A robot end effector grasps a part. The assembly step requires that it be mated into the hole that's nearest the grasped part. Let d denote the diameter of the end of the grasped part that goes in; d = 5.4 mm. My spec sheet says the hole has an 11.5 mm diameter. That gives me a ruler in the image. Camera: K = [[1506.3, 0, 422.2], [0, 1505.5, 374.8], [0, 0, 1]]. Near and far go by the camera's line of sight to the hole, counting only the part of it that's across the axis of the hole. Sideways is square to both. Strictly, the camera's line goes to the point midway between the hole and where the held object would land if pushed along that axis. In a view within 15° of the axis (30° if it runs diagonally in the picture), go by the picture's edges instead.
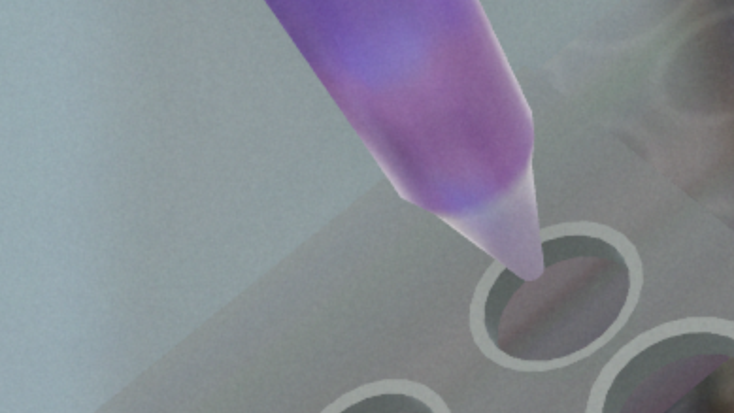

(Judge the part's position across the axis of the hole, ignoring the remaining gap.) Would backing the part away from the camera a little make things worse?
Yes

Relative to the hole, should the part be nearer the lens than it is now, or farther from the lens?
Nearer

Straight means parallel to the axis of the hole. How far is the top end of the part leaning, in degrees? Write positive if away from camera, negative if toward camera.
-5°

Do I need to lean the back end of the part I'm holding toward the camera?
No.

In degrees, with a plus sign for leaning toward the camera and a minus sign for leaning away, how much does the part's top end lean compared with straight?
+5°
